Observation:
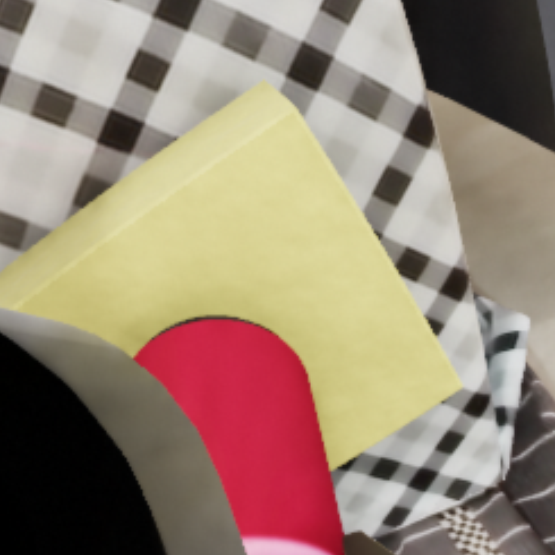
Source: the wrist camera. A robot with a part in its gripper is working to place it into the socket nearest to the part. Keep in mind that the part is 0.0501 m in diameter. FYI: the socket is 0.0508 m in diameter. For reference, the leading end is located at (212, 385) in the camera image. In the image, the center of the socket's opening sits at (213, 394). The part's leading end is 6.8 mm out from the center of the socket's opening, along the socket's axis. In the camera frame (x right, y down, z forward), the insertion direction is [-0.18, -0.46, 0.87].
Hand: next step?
Swing the part's tail end 3.1 degrees to the right, pivoting on its leading end. Move the part 8.0 mm further from the camera. Then slide it straight in.
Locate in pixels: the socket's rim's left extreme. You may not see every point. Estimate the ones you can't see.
(125, 412)
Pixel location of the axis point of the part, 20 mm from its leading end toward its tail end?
(218, 433)
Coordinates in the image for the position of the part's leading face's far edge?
(225, 446)
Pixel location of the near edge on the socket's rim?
(196, 318)
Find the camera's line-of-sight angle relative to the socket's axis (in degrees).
36.5
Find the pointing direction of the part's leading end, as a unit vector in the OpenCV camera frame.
[-0.12, -0.47, 0.87]
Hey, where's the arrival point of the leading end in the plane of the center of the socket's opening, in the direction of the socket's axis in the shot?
(209, 371)
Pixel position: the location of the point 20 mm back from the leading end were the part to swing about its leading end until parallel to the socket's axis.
(222, 432)
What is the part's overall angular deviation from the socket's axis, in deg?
3.1
